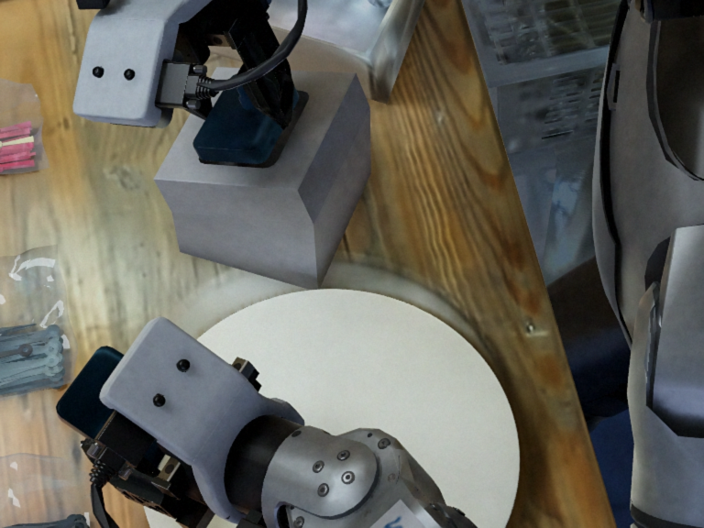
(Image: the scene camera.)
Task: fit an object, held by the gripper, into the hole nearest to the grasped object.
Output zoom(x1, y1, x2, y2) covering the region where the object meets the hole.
zoom(160, 50, 340, 230)
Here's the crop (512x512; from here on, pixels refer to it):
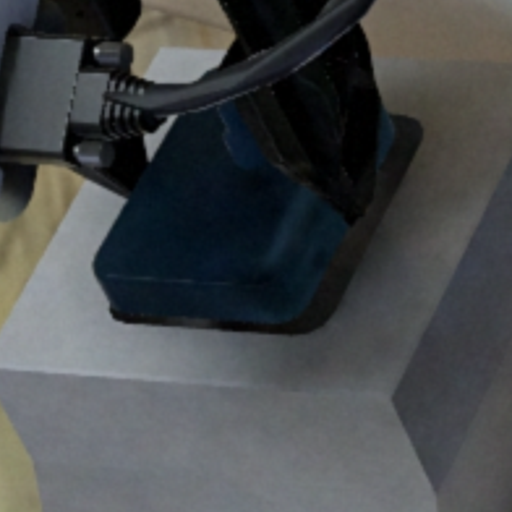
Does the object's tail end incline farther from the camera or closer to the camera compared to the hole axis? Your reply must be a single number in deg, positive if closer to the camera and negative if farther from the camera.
0
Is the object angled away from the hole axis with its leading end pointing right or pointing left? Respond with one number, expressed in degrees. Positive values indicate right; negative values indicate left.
1
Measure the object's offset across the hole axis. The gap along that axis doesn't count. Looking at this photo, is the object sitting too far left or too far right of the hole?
It's sitting too far left.
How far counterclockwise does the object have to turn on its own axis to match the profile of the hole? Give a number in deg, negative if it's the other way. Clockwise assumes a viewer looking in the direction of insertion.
1
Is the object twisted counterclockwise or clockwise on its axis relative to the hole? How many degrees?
1° clockwise
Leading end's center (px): (257, 209)
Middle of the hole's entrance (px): (271, 211)
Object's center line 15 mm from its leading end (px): (230, 157)
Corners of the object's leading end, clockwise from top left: (218, 100), (411, 109), (298, 327), (100, 313)
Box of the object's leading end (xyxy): [100, 100, 411, 327]
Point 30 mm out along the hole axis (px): (220, 105)
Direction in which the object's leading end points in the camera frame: [0.32, 0.63, 0.71]
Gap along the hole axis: 3 mm
